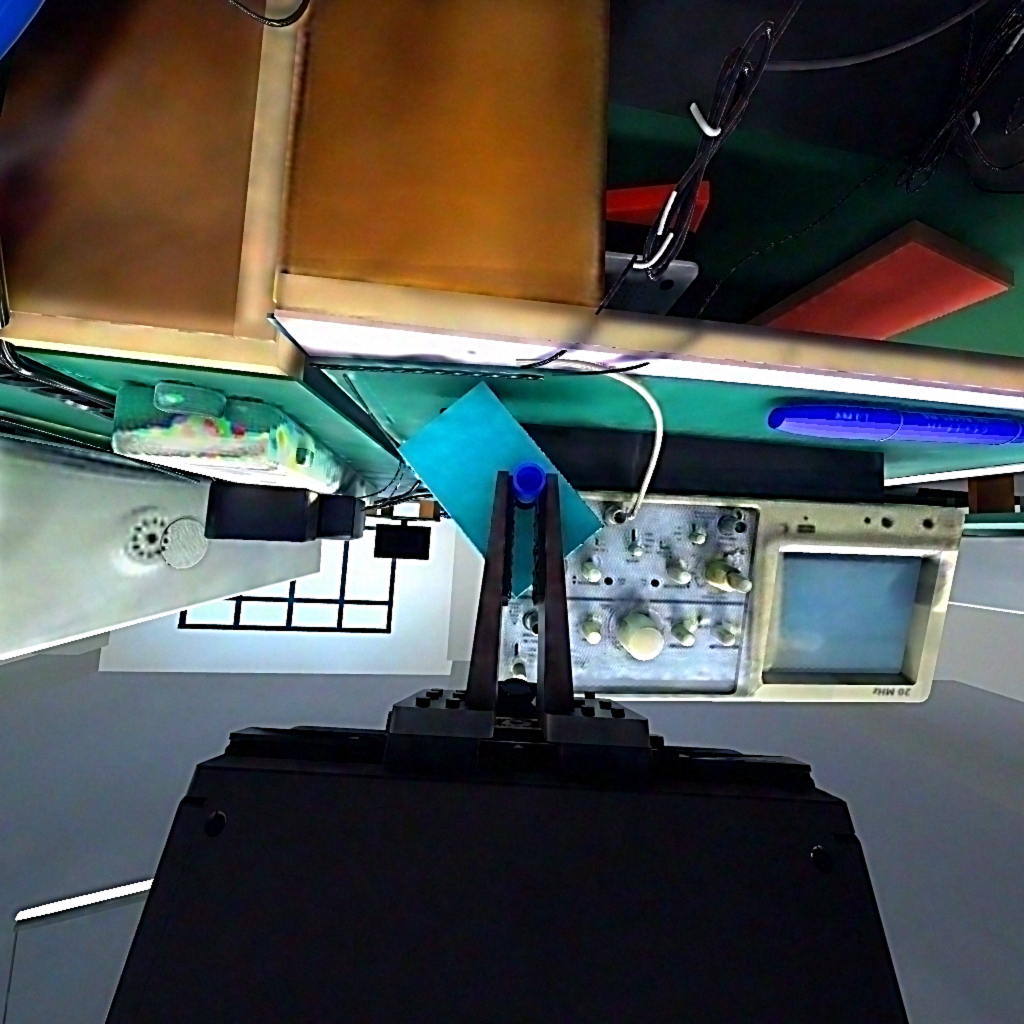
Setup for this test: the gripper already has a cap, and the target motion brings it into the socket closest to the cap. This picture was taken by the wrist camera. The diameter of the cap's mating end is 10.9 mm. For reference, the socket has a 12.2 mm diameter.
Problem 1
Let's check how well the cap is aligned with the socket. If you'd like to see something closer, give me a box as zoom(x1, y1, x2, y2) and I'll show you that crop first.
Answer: zoom(480, 450, 580, 550)
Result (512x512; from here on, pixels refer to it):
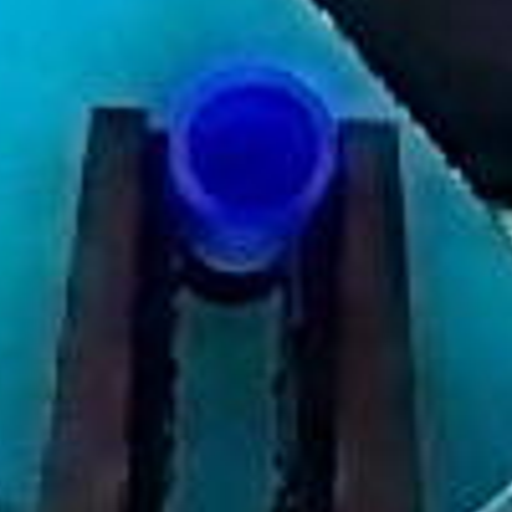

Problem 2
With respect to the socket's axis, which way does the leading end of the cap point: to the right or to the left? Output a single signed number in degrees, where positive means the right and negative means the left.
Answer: 0

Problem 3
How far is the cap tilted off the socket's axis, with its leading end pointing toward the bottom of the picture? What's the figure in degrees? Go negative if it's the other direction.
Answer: 4

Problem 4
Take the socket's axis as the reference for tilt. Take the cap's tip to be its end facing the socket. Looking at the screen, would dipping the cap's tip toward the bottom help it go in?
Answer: No

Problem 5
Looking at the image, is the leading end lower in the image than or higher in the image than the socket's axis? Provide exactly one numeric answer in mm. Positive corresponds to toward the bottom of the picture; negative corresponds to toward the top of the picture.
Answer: 0.1

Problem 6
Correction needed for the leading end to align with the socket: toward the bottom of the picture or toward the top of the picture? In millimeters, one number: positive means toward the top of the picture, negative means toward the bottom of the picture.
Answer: 0.1

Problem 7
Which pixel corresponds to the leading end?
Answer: (237, 220)

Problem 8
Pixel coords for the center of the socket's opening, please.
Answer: (231, 239)

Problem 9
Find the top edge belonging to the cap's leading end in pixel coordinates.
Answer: (237, 164)

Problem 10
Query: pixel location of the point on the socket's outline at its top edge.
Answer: (231, 172)

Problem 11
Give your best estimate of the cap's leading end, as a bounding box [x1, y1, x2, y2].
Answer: [182, 164, 293, 276]

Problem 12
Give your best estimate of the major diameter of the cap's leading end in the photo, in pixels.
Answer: 113

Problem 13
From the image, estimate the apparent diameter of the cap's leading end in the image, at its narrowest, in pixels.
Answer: 109

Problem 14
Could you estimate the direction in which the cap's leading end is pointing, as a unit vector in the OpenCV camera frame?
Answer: [0.01, 0.13, 0.99]

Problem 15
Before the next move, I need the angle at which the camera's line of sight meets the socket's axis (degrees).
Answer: 6

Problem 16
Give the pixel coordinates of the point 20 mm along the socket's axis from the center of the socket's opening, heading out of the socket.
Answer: (239, 212)

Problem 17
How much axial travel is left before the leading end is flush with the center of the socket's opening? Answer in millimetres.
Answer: Hard to tell from nearly end-on: probably 13 to 29 mm. A side view would help.

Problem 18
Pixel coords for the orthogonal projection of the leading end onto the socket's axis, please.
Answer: (237, 219)

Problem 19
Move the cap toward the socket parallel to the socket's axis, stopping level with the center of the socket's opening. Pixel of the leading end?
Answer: (232, 240)

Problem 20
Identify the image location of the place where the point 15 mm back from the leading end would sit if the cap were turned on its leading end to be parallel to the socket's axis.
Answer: (244, 195)
